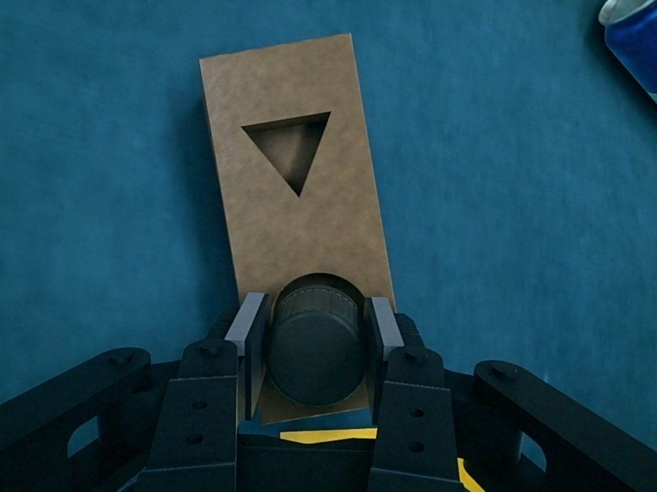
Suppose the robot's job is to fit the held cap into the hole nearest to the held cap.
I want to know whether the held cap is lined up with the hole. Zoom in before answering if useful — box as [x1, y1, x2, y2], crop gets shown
[210, 210, 410, 410]
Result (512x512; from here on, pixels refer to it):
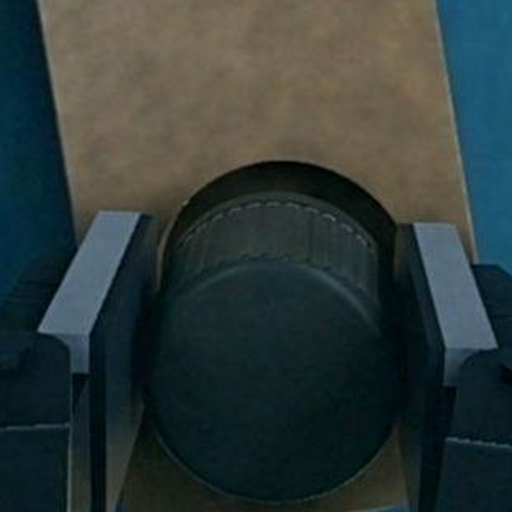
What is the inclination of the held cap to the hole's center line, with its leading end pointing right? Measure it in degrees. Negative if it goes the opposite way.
+1
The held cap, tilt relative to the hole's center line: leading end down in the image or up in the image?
Up
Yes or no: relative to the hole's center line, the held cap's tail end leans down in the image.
Yes
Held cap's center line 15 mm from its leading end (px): (272, 367)
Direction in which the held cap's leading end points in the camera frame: [0.02, -0.27, 0.96]
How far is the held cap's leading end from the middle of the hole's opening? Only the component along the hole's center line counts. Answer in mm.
Hard to tell when looking along the axis: probably 3 to 21 mm. A look from the side would help.
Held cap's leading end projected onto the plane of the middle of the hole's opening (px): (279, 299)
